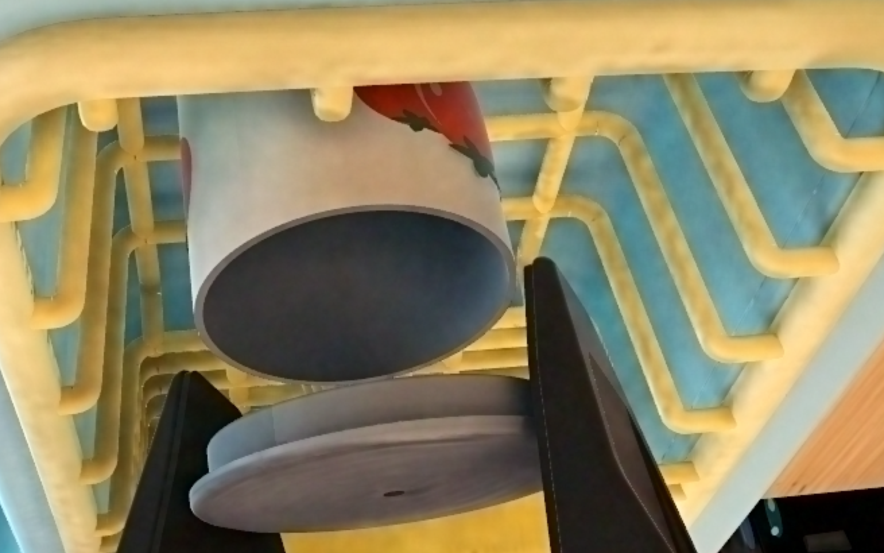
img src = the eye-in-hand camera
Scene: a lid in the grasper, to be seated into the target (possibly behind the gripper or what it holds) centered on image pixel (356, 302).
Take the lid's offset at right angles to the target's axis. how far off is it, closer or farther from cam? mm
closer, 13.6 mm
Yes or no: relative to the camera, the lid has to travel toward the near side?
No
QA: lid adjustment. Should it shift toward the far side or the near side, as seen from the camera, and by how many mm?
Far side, 13.6 mm
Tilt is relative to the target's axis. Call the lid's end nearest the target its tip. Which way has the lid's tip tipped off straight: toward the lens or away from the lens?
Toward the lens, by 12.9°.
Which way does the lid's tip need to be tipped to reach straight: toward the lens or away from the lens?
Away from the lens, by 12.9°.
